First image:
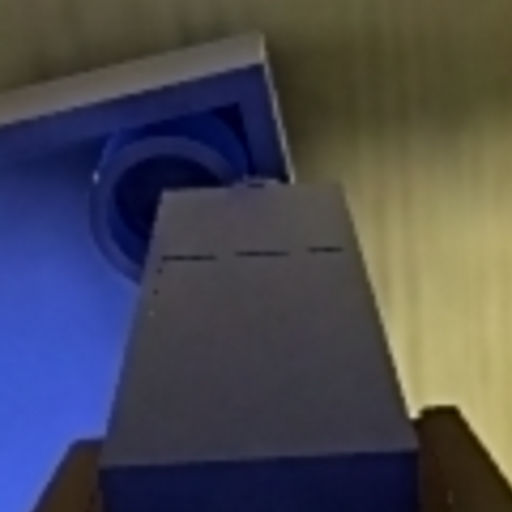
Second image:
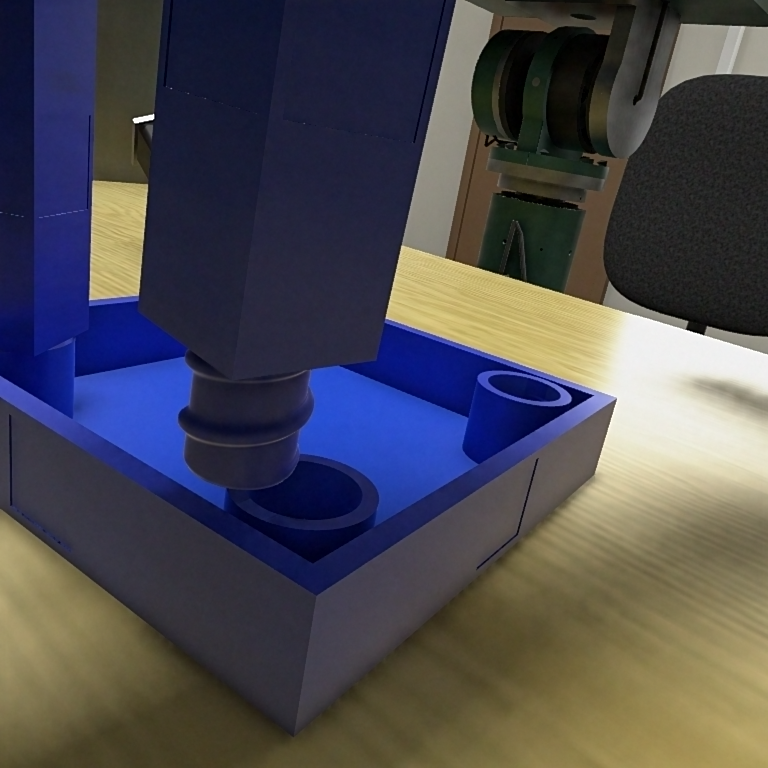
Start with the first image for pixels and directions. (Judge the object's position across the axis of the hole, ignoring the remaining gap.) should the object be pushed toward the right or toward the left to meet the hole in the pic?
toward the left
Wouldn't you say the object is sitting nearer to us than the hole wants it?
Yes
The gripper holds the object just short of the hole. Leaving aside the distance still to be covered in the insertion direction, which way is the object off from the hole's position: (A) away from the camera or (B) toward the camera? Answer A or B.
B
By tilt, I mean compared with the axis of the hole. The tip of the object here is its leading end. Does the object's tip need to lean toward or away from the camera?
It needs to lean toward the camera.
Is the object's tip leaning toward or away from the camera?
It's leaning away from the camera.
